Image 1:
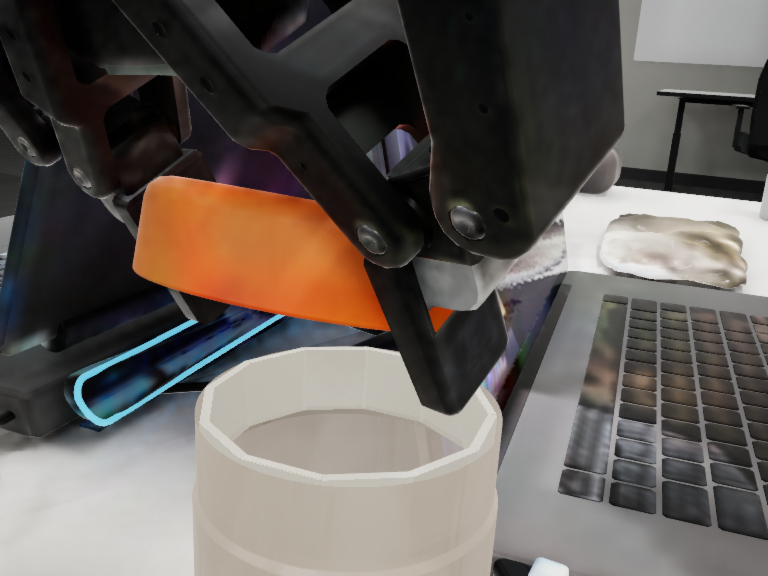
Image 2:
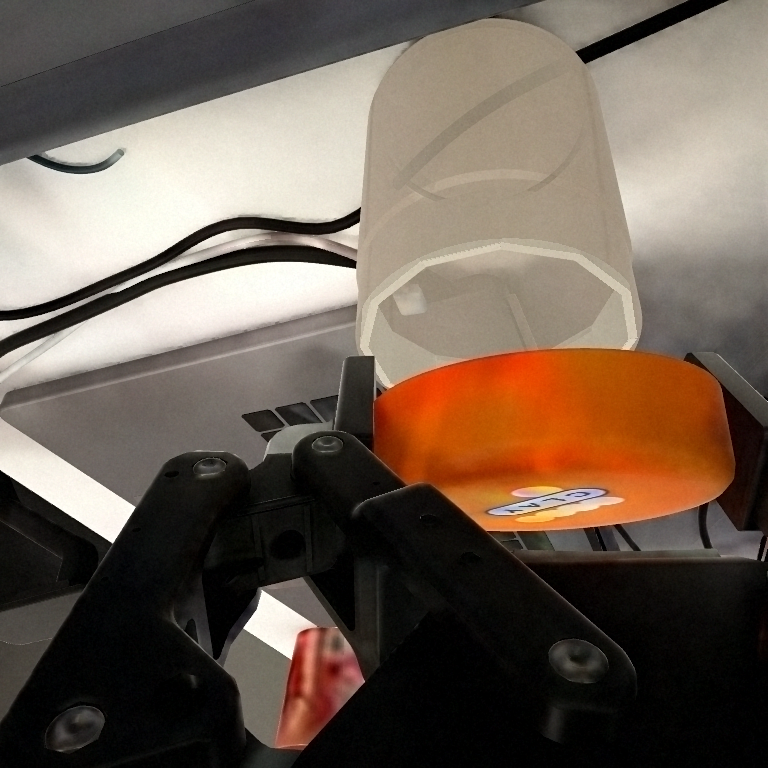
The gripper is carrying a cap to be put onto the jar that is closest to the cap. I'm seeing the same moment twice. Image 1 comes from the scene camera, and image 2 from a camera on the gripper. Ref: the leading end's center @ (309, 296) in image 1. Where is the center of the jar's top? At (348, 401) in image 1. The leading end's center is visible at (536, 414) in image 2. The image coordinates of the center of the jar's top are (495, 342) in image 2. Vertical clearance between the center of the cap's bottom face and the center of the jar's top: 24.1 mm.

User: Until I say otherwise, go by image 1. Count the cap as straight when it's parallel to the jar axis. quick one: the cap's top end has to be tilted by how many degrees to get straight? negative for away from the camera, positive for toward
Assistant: +12°
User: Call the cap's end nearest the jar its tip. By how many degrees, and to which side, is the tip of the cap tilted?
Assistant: 8° to the left
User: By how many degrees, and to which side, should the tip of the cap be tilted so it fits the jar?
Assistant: 8° to the right
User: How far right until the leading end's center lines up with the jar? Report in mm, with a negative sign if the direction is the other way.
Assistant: 9.1
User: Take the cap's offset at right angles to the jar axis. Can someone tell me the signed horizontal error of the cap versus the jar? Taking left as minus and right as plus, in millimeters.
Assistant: -9.1 mm
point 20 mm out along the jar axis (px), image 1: (352, 315)
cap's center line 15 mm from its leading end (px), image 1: (322, 225)
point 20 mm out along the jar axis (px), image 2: (500, 413)
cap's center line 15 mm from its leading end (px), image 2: (543, 484)
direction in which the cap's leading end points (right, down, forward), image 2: [-0.01, -0.94, 0.35]
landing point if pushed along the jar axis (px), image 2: (527, 326)
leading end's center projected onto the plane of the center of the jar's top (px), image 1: (307, 399)
